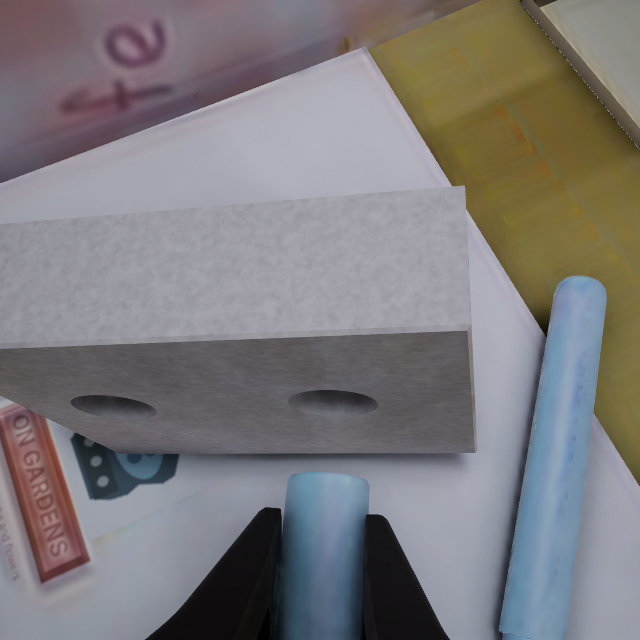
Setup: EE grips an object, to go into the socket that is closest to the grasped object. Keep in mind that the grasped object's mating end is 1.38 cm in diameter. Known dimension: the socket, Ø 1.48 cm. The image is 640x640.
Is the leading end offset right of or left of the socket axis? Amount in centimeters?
left, 0.02 cm

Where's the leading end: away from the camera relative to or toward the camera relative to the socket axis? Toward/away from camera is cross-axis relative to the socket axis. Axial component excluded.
away

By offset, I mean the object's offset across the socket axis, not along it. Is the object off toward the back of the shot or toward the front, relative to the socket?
Toward the back
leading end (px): x=328, y=479
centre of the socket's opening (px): x=332, y=403
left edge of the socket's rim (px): x=287, y=401
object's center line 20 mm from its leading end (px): x=320, y=609
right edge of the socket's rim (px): x=378, y=406
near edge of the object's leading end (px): x=328, y=471
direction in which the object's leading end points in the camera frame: [0.06, -0.92, 0.39]
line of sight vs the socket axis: 73°
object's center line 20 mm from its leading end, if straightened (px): x=322, y=609
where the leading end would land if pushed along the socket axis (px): x=331, y=414
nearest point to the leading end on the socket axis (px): x=330, y=472
